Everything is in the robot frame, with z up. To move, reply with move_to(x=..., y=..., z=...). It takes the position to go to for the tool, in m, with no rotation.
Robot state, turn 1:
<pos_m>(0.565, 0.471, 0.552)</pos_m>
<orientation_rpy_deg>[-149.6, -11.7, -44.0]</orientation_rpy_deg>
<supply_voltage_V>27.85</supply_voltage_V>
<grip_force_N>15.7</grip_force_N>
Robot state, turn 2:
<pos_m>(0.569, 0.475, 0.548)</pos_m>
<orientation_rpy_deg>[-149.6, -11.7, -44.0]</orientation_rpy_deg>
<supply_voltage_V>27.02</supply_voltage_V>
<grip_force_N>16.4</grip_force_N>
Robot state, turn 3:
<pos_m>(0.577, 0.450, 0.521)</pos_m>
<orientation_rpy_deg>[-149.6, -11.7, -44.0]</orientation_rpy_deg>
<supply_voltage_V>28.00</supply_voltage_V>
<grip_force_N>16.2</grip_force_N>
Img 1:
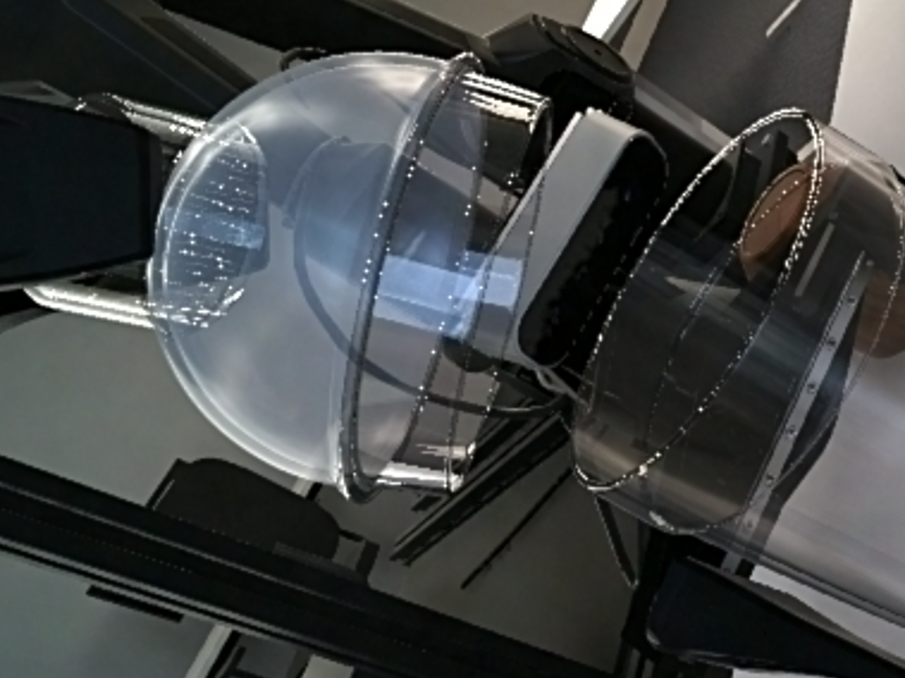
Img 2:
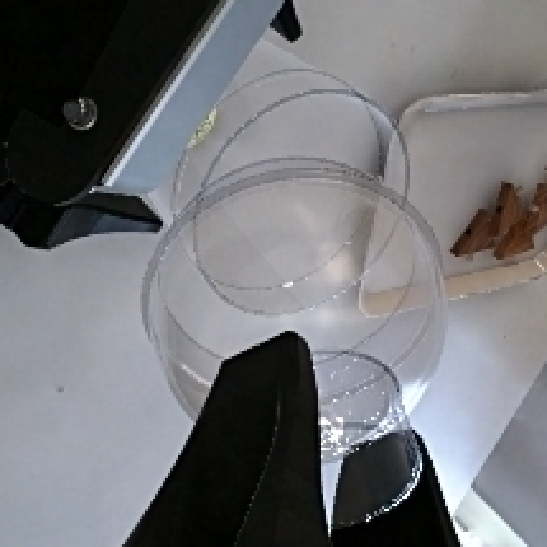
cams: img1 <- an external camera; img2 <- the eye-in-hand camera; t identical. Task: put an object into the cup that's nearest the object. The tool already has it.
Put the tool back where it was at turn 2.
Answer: move_to(x=0.569, y=0.475, z=0.548)
